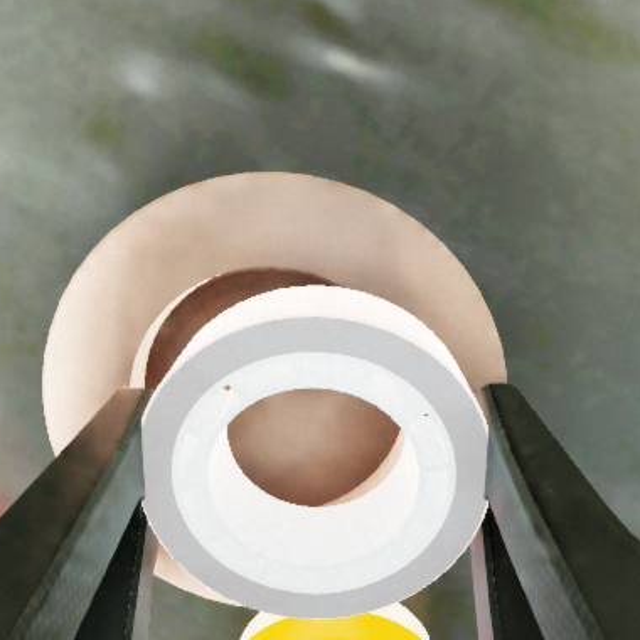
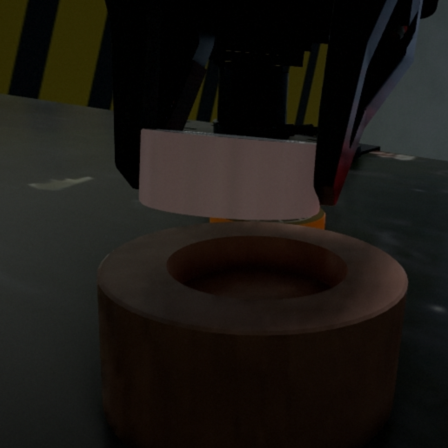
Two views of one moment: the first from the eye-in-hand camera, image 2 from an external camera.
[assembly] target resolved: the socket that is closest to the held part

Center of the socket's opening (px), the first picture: [269, 404]
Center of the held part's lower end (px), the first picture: [316, 431]
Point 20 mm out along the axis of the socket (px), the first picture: [257, 435]
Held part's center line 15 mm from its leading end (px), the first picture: [313, 474]
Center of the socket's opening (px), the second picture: [259, 263]
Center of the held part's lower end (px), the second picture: [231, 205]
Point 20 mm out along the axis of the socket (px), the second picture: [262, 187]
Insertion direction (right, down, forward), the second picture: [-0.08, 0.95, 0.29]
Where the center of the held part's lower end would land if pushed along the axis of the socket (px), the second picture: [230, 259]
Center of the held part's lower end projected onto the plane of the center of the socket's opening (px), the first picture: [318, 409]

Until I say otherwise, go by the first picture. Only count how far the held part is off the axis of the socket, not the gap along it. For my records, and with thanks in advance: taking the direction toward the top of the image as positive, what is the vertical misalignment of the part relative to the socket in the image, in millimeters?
-0.7 mm

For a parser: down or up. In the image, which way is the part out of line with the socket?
down

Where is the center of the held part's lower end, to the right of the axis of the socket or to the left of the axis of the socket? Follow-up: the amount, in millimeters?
Right, 7.7 mm

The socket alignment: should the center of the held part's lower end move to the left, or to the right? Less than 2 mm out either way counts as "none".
Left

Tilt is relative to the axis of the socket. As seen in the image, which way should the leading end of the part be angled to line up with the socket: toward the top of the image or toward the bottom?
bottom

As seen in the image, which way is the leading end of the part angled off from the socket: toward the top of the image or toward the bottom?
top
